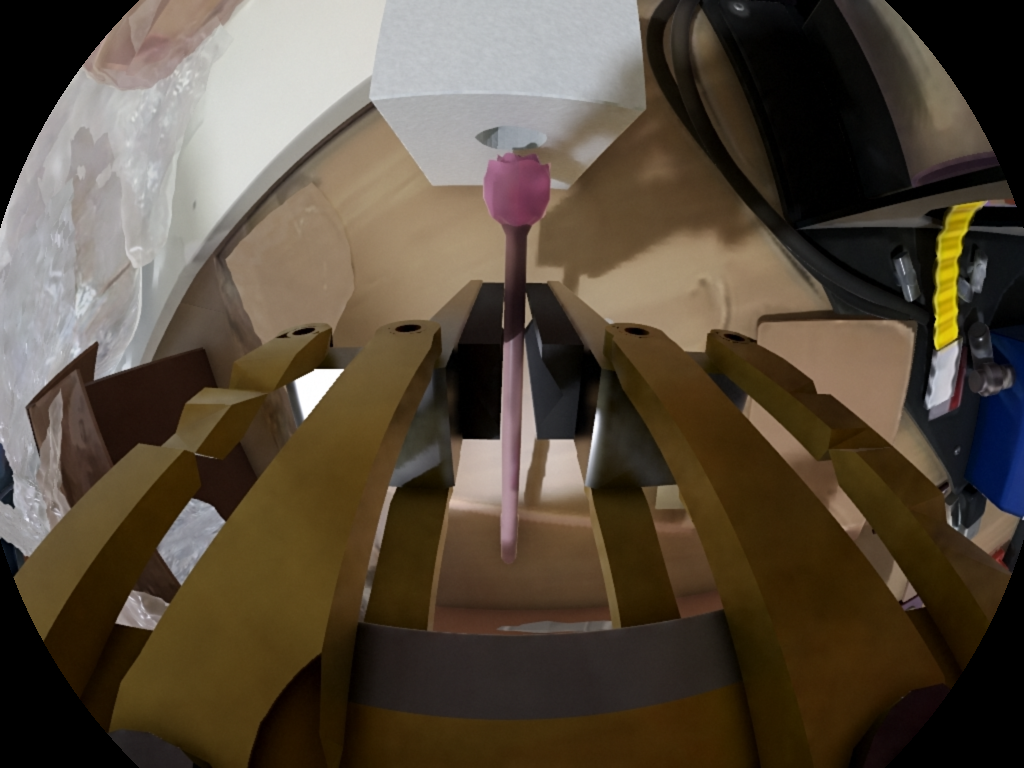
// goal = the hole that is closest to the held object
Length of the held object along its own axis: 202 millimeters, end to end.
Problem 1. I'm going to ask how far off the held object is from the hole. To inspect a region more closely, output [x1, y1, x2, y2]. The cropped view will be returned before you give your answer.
[350, 30, 700, 380]
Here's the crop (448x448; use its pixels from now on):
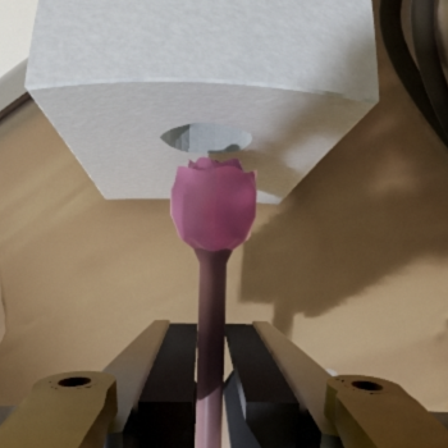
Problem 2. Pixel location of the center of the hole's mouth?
(206, 139)
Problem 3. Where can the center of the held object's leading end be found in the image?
(215, 158)
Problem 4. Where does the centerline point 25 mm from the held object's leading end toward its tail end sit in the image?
(213, 259)
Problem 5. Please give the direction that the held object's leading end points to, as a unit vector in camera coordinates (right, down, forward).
[0.02, -0.85, -0.52]
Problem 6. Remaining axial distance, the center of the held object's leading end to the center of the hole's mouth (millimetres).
4.4 mm
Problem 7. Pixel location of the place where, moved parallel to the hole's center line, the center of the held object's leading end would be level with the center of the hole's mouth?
(216, 142)
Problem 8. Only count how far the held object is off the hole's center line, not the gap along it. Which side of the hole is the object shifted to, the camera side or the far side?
The far side, 1.6 mm.
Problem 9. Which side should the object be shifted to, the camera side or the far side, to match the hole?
The camera side, 1.6 mm.
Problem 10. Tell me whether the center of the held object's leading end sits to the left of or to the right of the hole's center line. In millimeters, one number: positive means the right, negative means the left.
2.1
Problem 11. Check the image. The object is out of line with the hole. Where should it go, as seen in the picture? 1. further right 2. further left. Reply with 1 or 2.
2
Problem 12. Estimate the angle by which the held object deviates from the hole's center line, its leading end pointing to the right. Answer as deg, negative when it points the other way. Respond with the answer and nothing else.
-1
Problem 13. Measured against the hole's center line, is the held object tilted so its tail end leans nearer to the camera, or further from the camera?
further
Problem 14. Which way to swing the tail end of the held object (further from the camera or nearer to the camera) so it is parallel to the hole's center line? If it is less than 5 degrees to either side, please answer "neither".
nearer
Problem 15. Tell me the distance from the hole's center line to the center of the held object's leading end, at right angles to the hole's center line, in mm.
2.7
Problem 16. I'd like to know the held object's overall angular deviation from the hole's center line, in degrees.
15
